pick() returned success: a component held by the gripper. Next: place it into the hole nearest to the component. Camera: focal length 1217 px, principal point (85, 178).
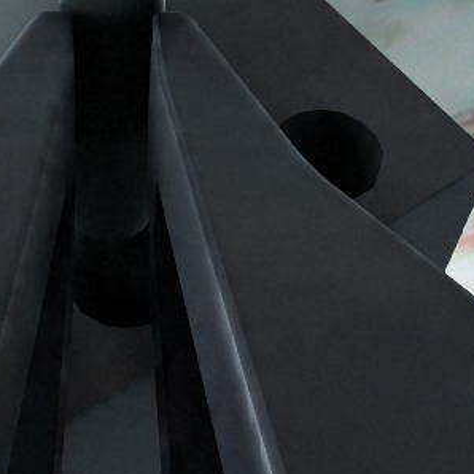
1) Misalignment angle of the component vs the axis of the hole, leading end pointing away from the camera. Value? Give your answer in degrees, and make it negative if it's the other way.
1
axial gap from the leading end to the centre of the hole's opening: 2.2 mm
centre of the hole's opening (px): (125, 273)

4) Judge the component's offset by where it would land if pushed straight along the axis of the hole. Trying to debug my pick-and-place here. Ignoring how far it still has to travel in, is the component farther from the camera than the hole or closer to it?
Farther

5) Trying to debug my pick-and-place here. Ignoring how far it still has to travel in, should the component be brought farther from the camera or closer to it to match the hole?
Closer
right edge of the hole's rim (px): (187, 274)
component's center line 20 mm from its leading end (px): (111, 99)
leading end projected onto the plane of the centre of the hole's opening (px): (110, 224)
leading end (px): (109, 213)
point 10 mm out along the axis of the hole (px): (126, 222)
